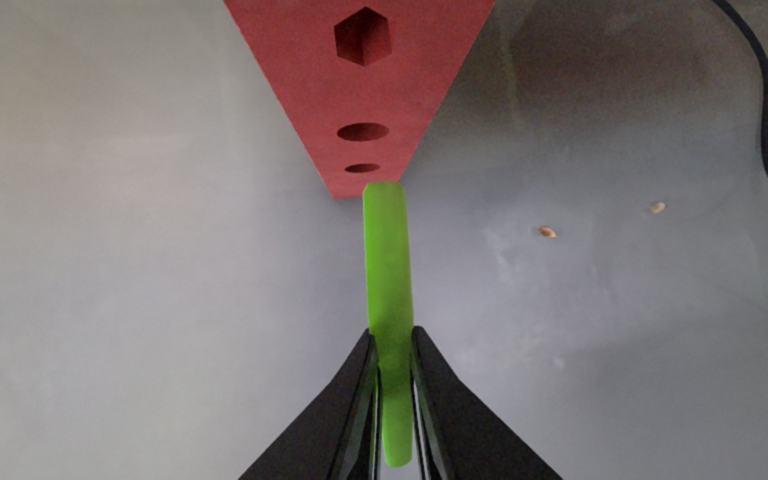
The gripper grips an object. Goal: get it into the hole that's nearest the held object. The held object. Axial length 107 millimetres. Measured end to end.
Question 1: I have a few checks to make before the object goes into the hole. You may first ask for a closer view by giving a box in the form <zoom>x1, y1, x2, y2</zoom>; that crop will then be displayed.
<zoom>200, 90, 570, 460</zoom>
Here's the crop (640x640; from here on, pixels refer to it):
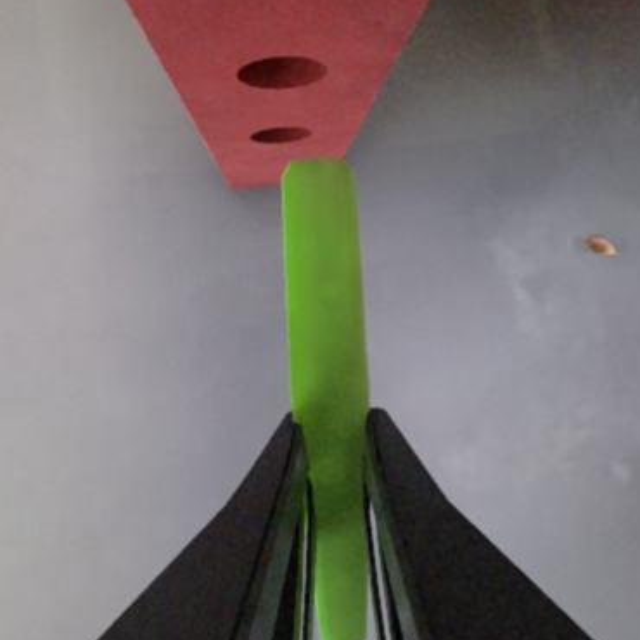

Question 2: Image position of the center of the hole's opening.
(282, 74)

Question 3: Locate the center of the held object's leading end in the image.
(317, 161)

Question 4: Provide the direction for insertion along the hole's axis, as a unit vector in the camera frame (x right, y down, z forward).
[-0.14, -0.99, 0.03]

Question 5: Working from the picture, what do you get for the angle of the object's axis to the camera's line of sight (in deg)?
80°

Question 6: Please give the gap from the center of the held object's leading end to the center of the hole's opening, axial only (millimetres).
22.2 mm

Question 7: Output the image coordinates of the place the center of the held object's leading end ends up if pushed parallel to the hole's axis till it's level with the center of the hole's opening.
(303, 58)

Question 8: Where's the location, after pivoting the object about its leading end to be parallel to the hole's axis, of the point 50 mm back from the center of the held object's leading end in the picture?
(350, 397)

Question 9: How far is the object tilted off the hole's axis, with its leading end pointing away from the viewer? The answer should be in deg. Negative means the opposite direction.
-5

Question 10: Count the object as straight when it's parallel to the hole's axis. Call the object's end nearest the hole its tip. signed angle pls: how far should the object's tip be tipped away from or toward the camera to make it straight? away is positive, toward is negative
+5°

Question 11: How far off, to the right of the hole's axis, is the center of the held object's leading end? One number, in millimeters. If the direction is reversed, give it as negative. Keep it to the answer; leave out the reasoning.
5.0

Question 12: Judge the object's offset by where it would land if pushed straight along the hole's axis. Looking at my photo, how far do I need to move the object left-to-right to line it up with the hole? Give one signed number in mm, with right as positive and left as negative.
-5.0 mm

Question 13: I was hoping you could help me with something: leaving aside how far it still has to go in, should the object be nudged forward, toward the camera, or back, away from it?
back

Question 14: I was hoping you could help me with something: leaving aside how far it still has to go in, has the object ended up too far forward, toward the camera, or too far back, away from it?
forward
